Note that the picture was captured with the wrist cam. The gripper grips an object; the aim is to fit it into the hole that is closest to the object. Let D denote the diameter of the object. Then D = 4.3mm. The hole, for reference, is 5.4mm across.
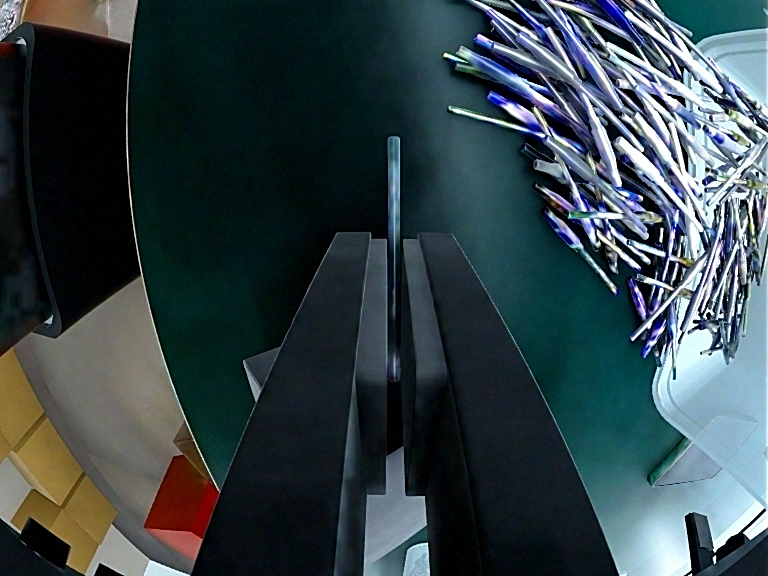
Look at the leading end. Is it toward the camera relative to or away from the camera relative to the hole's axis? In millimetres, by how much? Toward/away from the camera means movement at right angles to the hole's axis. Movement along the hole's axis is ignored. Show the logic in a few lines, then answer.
Leading end at (393, 379), hole at (393, 407)
Gap along the axis ≈ 2.0 mm
Pushed straight in, it lands at (393, 385)
Its miss has a component of 22.1 px away from the camera
Scale that way ≈ 3.02 px/mm
Offset = 22.1 / 3.02 = 7.3 mm
Answer: 7.3 mm away

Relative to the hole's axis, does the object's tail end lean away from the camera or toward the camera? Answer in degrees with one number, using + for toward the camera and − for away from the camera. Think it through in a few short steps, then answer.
If it were straight, the object would be seen about 50° from end-on
It's seen about 58° from end-on
Its tail end leans 58 - 50 = 8° away from the camera, so its leading end points toward the camera
Answer: -8

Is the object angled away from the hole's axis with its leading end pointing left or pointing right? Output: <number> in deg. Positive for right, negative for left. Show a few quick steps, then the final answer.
Leading end at (393, 379)
50 mm back along its center line: (393, 142)
If it were straight, that would be at (386, 140)
The difference has a component of 7.4 px right
At about 5.58 px/mm, that's 7.4 / 5.58 = 1.3 mm
Its tail end leans asin(1.3 / 50) = 1° that way, so its leading end points left
Answer: -1

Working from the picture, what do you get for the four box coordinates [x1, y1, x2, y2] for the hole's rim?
[381, 399, 406, 416]

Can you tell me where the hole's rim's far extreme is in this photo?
(393, 399)

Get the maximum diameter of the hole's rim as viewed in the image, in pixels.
25

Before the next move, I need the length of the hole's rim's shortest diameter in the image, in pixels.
17

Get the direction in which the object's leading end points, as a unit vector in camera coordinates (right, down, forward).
[0.01, 0.96, 0.29]

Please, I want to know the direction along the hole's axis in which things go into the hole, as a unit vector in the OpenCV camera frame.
[0.03, 0.91, 0.41]

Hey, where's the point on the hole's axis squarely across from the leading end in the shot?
(393, 401)

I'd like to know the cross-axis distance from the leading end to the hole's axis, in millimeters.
7.3
